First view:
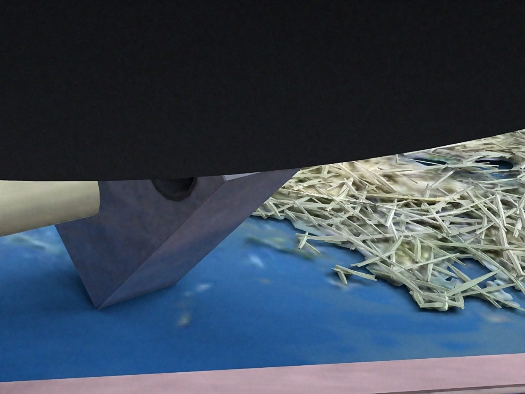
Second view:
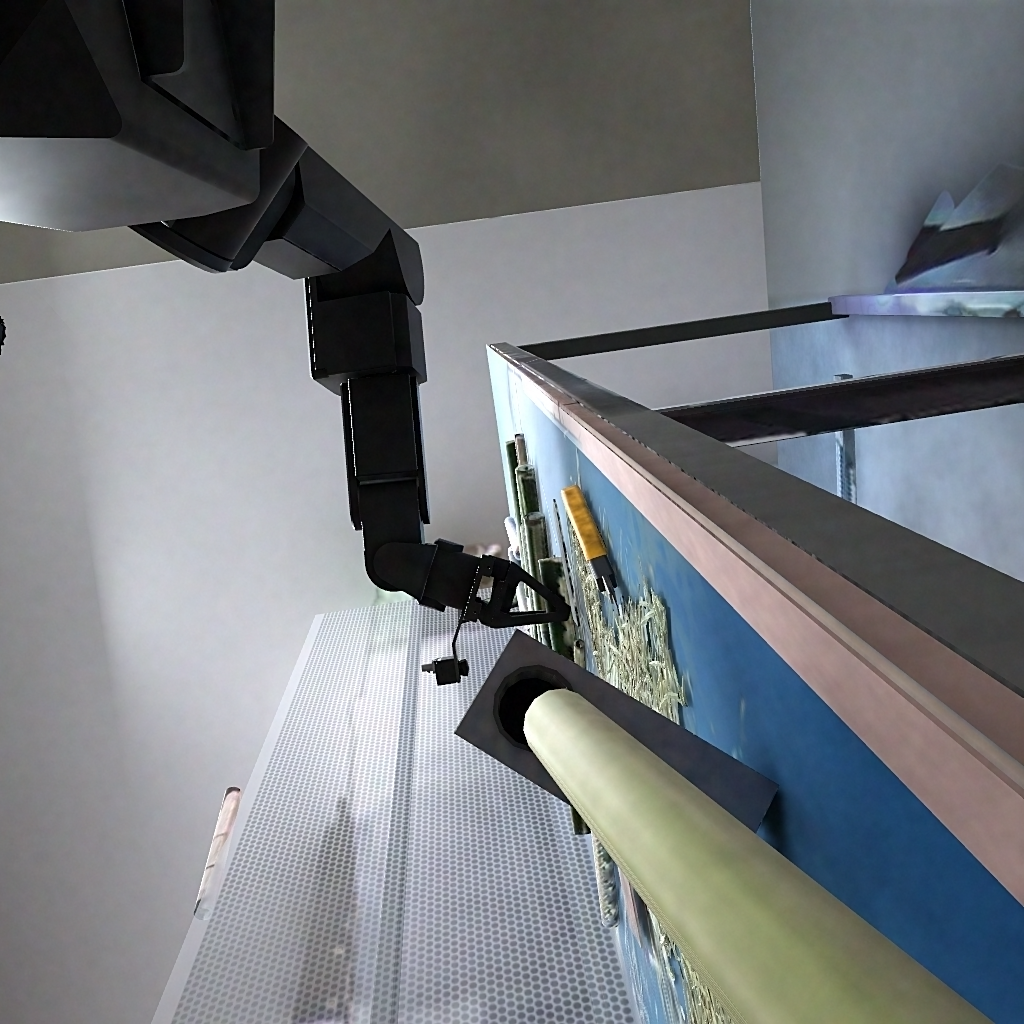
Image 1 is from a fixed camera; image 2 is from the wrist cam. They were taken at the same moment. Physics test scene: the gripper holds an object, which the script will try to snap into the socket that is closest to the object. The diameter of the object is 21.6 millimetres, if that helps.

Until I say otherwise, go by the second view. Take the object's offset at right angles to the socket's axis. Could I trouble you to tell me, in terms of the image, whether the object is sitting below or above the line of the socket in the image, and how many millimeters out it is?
Below, 6.1 mm
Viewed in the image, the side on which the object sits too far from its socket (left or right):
Right
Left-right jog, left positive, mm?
6.1 mm
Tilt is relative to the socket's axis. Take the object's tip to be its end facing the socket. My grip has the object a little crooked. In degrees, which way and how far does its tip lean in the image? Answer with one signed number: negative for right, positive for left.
9.6°
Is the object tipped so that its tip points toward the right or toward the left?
Its tip points toward the left.
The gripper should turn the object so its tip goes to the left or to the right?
So the tip goes to the right.
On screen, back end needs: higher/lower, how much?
Higher, 14.2°
